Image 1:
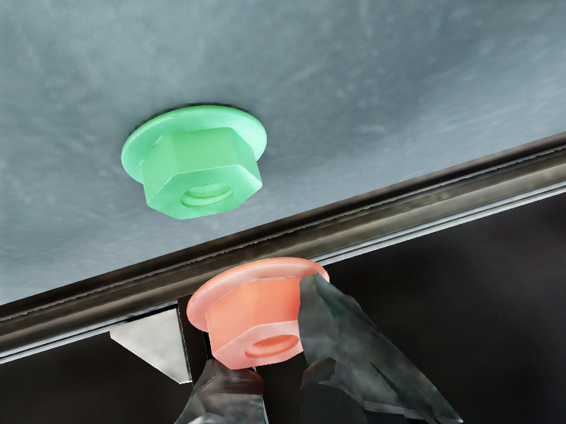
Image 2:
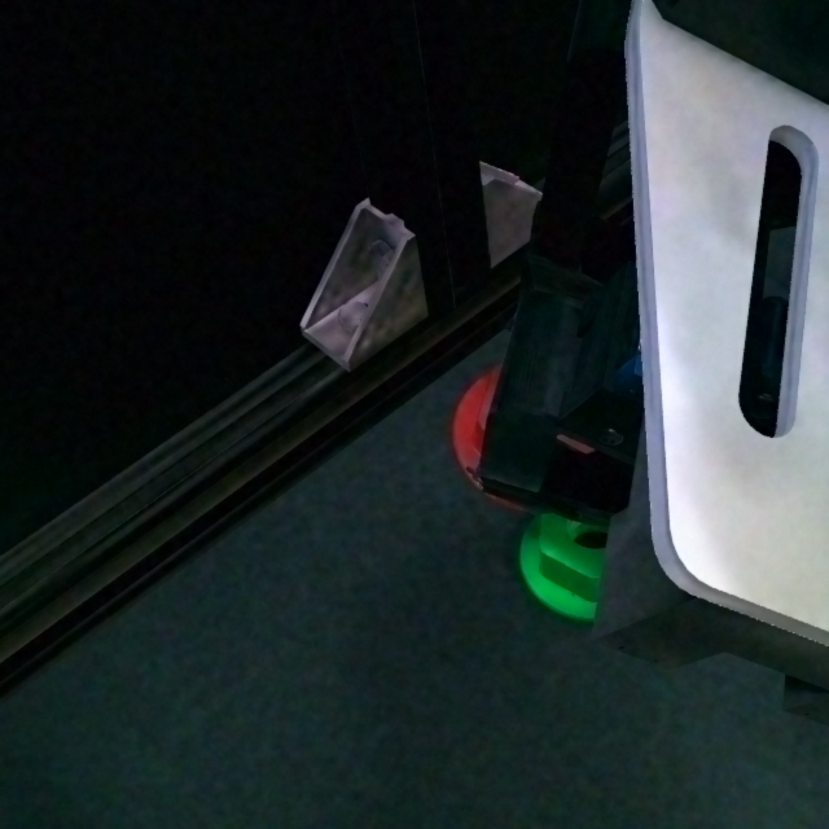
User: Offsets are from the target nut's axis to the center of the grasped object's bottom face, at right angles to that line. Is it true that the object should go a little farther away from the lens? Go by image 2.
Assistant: No

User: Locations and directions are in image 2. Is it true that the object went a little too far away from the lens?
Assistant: Yes

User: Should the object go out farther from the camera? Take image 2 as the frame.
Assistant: No

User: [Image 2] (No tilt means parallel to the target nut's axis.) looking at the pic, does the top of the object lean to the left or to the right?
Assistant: right

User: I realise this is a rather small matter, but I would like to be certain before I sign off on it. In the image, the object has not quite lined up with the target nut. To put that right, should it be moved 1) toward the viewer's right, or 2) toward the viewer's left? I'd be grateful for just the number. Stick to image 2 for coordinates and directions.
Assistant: 1

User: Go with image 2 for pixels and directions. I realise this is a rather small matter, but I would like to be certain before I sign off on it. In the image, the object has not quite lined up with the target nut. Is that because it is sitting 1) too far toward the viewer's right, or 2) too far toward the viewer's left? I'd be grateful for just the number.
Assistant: 2

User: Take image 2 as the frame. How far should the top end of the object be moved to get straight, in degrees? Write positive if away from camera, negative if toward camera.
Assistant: +12°
